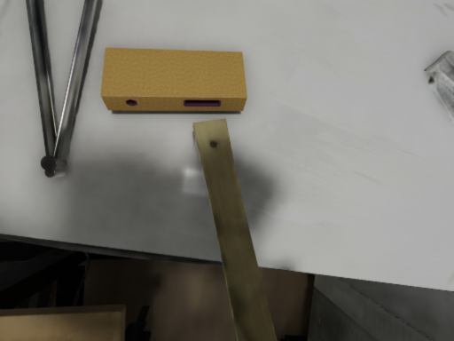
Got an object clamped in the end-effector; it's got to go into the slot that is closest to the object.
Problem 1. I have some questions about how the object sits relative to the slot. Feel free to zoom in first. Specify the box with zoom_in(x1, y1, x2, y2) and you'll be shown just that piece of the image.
zoom_in(100, 70, 300, 270)
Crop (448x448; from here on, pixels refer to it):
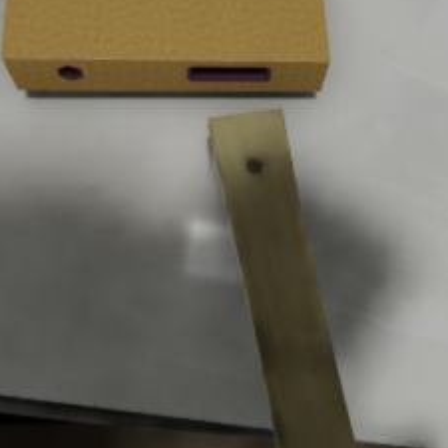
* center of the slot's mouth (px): (229,74)
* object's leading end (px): (244,116)
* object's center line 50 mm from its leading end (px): (276,254)
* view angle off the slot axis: 56.4°
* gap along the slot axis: 19 mm
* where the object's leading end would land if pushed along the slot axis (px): (242,67)

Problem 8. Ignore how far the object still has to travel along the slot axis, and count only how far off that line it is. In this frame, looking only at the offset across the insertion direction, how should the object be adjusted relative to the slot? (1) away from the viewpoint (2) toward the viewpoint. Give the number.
1

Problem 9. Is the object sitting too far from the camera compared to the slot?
No

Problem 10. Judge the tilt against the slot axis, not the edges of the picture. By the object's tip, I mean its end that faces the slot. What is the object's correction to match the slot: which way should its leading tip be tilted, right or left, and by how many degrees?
Right, 8.1 degrees

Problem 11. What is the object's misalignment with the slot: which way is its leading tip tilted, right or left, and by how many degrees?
Left, 8.1 degrees

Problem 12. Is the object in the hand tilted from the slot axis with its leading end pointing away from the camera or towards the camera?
away

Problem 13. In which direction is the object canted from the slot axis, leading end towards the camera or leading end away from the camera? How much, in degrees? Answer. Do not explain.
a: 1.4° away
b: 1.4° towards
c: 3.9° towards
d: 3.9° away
d

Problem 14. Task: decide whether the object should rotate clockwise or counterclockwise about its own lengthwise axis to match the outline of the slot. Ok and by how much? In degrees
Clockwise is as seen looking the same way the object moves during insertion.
counterclockwise, 1.0°
